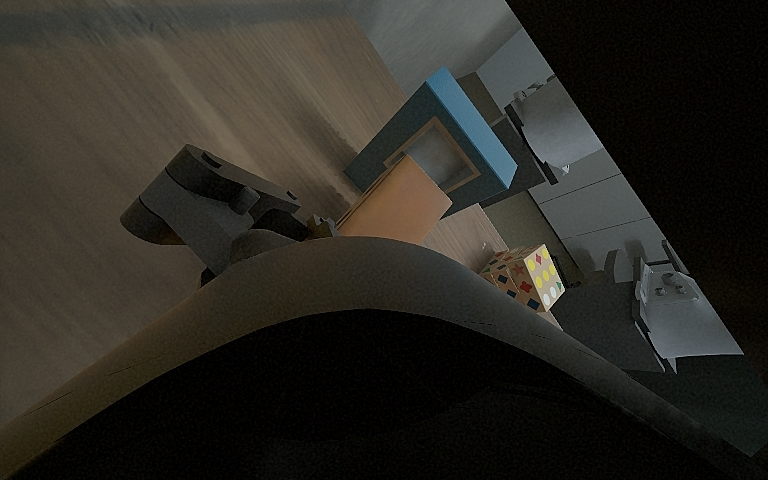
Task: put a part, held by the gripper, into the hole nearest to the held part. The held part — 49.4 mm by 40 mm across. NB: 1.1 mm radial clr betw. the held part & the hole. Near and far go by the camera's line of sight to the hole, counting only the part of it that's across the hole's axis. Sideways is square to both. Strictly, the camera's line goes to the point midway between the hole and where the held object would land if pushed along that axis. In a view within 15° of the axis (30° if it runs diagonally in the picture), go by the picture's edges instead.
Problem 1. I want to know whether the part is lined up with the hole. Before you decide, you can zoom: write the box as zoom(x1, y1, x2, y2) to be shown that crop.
zoom(330, 30, 530, 230)
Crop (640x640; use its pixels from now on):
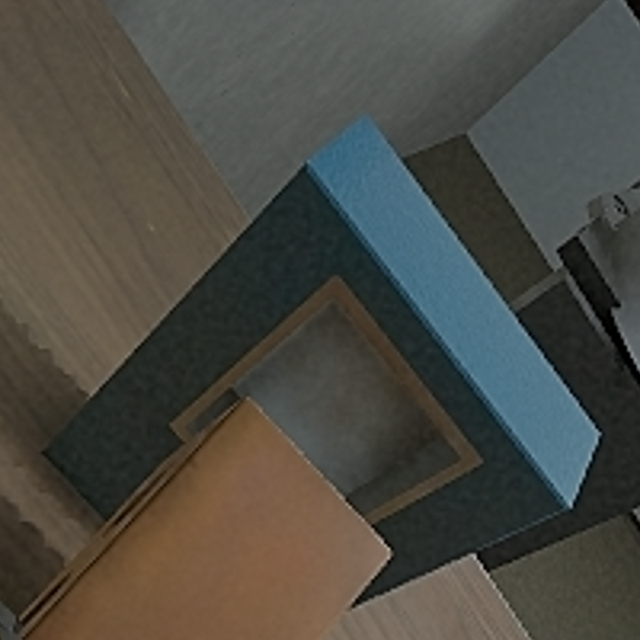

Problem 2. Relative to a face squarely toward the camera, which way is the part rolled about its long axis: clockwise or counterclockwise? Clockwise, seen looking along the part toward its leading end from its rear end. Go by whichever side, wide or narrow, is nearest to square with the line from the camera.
clockwise

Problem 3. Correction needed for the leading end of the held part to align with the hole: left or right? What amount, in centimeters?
left, 0.03 cm

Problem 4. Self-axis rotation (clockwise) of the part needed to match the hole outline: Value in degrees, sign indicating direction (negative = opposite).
2

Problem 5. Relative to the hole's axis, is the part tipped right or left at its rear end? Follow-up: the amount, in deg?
left, 3°

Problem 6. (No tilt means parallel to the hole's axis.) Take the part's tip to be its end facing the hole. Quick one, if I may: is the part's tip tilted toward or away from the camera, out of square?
Toward

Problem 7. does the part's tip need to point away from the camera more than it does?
yes

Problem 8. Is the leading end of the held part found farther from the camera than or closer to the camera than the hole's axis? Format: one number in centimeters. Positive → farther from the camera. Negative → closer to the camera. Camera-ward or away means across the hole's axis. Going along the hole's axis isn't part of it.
-0.06

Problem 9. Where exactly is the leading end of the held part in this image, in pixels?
(269, 499)

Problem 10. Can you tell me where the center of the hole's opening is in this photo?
(312, 442)

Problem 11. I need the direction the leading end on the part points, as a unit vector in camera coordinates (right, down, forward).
[0.64, -0.74, 0.20]

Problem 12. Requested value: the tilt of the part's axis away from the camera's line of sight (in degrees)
66°

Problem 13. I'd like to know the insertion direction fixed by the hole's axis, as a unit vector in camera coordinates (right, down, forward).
[0.49, -0.66, 0.57]

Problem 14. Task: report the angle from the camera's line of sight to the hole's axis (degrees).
38°

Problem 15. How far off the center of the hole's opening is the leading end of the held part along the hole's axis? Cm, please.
2.41 cm

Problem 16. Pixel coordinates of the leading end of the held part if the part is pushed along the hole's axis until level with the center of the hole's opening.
(314, 441)
